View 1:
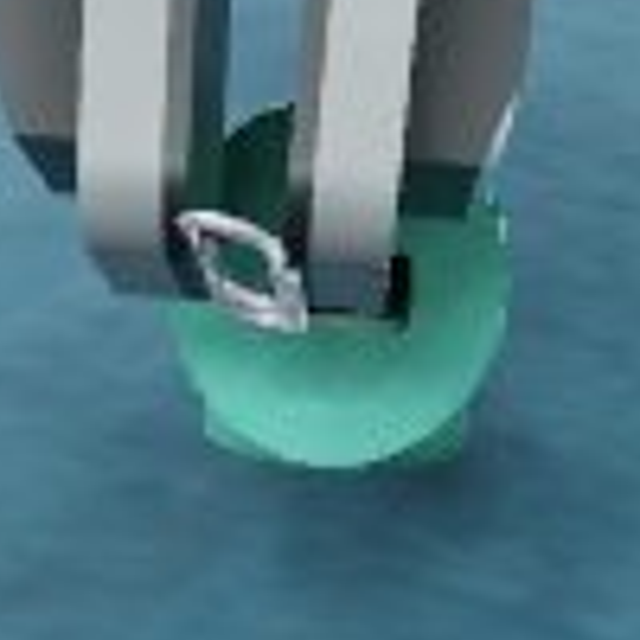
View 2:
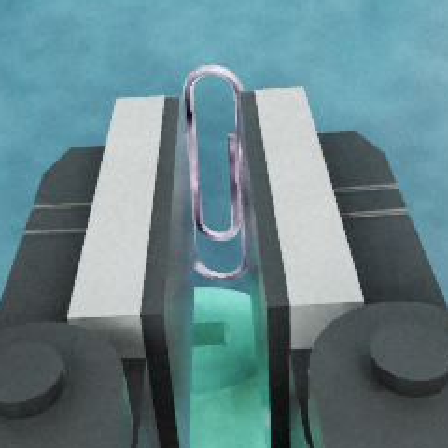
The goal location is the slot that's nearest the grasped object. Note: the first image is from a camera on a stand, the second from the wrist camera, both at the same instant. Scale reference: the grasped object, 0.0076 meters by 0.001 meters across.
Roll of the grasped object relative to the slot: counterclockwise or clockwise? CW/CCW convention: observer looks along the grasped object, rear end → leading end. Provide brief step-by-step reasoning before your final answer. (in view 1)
Across its leading end, its midline runs from [223, 307] to [298, 329]
Matched to the slot, that would run from [222, 316] to [299, 320]
So it's rolled about 13° clockwise
Answer: Clockwise
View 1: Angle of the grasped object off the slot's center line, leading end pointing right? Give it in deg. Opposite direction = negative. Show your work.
Leading end at [261, 318]
20 mm back along its center line: [243, 259]
If it were straight, that would be at [241, 337]
The difference has a component of 1.6 px right
At about 15.25 px/mm, that's 1.6 / 15.25 = 0.1 mm
Its rear end leans asin(0.1 / 20) = 0° that way
Answer: 0
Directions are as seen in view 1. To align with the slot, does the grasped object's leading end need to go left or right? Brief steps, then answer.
Leading end at [261, 318], slot at [336, 289]
Gap along the axis ≈ 6.3 mm
Pushed straight in, it lands at [266, 313]
Its miss has a component of 69.6 px left
Scale that way ≈ 12.47 px/mm
Offset = 69.6 / 12.47 = 5.6 mm
Answer: Right
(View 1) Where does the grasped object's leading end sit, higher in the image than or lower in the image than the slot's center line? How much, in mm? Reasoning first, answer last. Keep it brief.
Leading end at [261, 318], slot at [336, 289]
Gap along the axis ≈ 6.3 mm
Pushed straight in, it lands at [266, 313]
Its miss has a component of 24.3 px down in the image
Scale that way ≈ 13.68 px/mm
Offset = 24.3 / 13.68 = 1.8 mm
Answer: Lower, 1.8 mm
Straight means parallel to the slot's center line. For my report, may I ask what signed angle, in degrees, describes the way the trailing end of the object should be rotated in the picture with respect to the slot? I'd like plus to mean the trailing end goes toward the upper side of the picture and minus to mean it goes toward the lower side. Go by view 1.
-13°
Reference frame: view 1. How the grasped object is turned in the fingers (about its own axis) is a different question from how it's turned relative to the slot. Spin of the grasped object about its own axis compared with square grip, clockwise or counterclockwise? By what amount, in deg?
Clockwise, 12°
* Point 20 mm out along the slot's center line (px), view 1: [329, 303]
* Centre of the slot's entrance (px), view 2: [181, 335]
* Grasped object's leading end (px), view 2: [221, 280]
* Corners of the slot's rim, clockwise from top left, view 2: [133, 327], [229, 321], [231, 344], [129, 350]
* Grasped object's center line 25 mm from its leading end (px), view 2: [209, 98]
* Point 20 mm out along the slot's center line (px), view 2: [166, 184]
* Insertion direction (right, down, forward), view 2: [0.07, 0.93, 0.35]
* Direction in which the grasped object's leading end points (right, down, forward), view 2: [0.06, 0.83, 0.56]
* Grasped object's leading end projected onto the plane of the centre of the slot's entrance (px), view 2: [224, 324]
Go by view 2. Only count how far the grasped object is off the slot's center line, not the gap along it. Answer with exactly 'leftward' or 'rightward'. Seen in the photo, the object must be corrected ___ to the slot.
leftward
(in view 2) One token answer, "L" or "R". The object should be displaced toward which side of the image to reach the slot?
L
